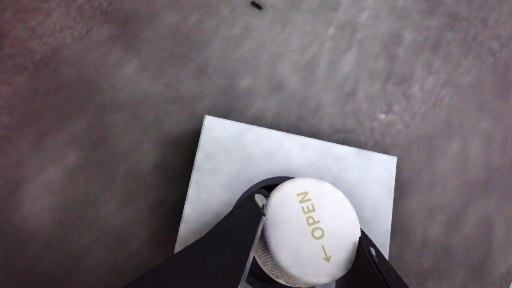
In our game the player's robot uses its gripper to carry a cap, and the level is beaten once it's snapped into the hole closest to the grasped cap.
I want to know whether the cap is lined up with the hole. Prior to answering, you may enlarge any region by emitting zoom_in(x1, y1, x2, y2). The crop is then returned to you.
zoom_in(190, 68, 410, 288)
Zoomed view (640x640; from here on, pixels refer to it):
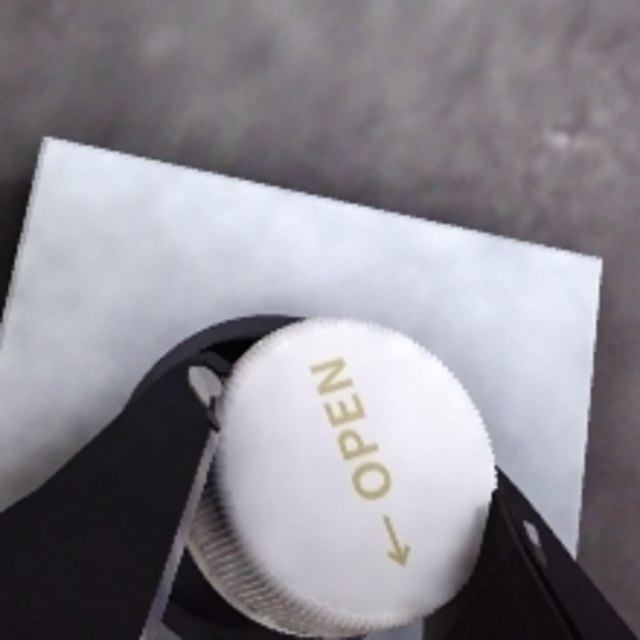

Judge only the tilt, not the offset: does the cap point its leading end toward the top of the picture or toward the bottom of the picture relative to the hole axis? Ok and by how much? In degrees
13° down

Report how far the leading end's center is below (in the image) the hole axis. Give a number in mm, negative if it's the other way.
0.2

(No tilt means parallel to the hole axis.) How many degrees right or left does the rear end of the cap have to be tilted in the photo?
5° left.

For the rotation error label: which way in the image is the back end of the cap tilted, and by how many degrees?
Right, 5°

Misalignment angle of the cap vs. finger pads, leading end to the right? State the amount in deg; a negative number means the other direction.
1

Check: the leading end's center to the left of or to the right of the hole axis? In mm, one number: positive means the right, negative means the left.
2.3

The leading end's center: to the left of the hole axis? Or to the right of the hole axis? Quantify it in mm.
2.3 mm right

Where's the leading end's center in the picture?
(307, 488)

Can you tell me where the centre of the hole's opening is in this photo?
(275, 484)

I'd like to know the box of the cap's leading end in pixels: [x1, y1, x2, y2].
[173, 356, 433, 637]

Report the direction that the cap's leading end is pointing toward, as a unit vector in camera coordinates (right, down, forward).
[-0.23, 0.41, 0.88]

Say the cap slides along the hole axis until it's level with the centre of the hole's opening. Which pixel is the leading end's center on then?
(295, 485)
